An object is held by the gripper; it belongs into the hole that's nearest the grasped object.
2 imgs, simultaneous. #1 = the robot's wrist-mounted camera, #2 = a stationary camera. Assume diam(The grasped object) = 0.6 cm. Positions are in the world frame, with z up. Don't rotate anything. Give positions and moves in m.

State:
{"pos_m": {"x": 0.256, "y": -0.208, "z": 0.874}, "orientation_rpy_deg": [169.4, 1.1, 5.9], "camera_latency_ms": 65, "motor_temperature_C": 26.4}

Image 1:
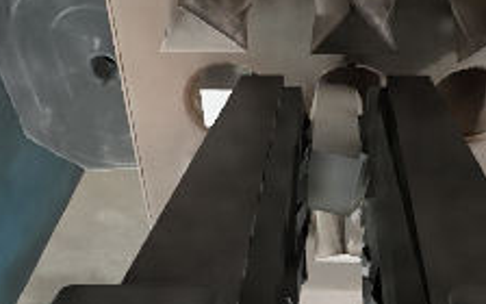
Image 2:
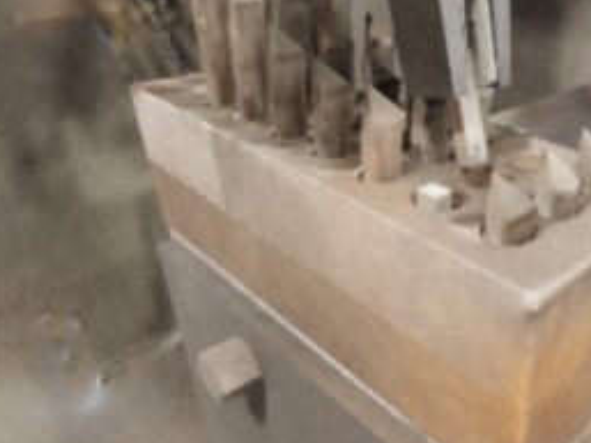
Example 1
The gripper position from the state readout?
{"x": 0.256, "y": -0.208, "z": 0.874}
